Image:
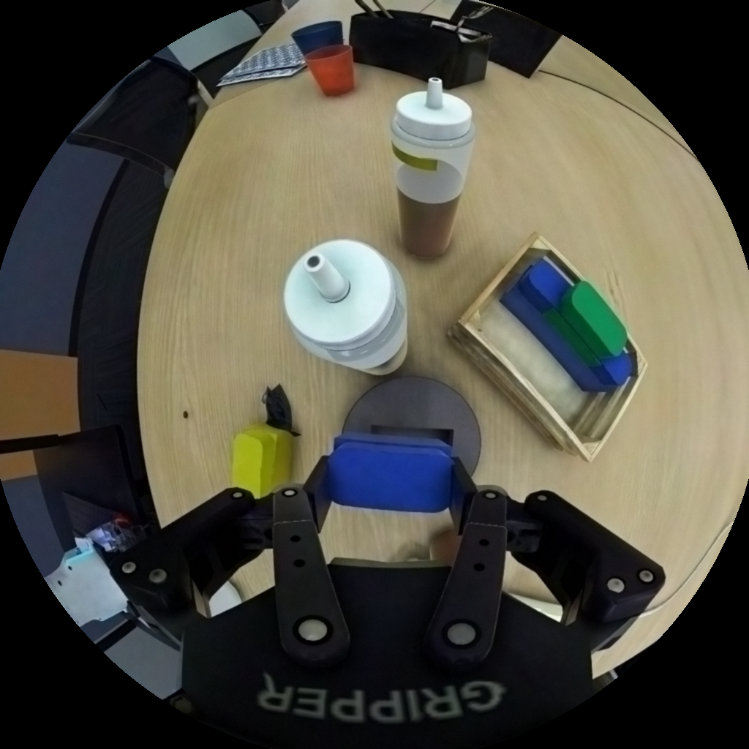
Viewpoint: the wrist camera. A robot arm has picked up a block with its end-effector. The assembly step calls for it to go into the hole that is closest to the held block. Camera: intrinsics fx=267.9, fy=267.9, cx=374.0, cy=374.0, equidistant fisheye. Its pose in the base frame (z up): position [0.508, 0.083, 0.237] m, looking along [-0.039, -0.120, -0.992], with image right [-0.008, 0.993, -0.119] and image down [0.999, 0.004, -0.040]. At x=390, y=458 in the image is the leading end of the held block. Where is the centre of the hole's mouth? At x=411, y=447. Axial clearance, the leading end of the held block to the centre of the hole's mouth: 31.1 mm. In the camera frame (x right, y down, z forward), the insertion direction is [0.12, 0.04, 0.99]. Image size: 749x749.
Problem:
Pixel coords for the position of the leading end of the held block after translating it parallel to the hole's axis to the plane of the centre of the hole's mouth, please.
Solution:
x=393, y=447

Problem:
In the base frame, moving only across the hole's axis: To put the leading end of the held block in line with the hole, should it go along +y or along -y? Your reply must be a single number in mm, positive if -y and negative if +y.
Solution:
-14.0

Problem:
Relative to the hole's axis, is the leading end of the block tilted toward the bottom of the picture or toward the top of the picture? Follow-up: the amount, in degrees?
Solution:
Down, 5°

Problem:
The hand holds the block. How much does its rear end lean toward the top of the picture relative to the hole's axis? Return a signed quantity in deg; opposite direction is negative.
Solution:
5

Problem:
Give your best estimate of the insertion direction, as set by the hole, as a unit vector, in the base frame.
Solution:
[0.00, 0.00, -1.00]

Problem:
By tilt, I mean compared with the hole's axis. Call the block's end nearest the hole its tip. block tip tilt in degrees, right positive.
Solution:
-4

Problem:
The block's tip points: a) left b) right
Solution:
a

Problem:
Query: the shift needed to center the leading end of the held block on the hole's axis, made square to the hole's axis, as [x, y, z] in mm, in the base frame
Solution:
[-0.3, 14.0, 0.0]

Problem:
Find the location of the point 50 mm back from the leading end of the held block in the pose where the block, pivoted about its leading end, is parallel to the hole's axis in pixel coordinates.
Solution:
x=384, y=485

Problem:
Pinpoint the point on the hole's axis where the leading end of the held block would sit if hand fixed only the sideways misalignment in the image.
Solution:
x=411, y=458

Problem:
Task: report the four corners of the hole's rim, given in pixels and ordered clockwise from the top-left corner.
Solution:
x=371, y=424, x=454, y=429, x=449, y=469, x=368, y=464
